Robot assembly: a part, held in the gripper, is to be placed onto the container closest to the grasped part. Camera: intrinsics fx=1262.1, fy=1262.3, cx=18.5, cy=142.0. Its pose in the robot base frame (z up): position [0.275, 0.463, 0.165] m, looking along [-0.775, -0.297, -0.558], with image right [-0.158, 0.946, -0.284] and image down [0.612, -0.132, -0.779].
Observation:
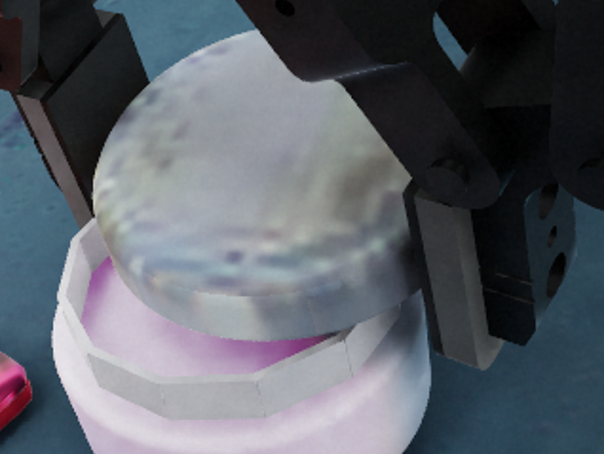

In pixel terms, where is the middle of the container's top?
[221, 256]
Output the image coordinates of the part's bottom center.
[288, 189]
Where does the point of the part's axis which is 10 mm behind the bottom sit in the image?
[274, 144]
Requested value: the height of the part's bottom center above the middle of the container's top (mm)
5.5 mm
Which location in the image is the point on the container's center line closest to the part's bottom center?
[215, 231]
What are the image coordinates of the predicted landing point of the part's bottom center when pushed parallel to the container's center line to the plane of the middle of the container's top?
[293, 215]
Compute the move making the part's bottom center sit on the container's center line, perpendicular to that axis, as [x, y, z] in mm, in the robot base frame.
[8.1, -11.4, 0.0]
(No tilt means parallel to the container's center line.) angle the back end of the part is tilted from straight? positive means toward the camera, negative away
+5°
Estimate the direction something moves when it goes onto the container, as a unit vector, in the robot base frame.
[0.00, 0.00, -1.00]
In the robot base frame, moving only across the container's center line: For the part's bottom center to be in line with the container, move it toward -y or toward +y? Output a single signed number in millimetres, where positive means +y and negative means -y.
-11.4
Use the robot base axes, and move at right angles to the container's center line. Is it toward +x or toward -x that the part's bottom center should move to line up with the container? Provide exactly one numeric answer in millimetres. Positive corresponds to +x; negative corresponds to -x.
+8.1
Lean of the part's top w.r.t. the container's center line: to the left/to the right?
Left
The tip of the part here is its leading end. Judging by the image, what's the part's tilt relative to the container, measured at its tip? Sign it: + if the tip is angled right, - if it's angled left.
4°
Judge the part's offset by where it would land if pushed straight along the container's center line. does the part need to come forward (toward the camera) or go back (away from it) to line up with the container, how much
forward, 6.1 mm
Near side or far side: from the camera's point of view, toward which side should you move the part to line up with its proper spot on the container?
Near side
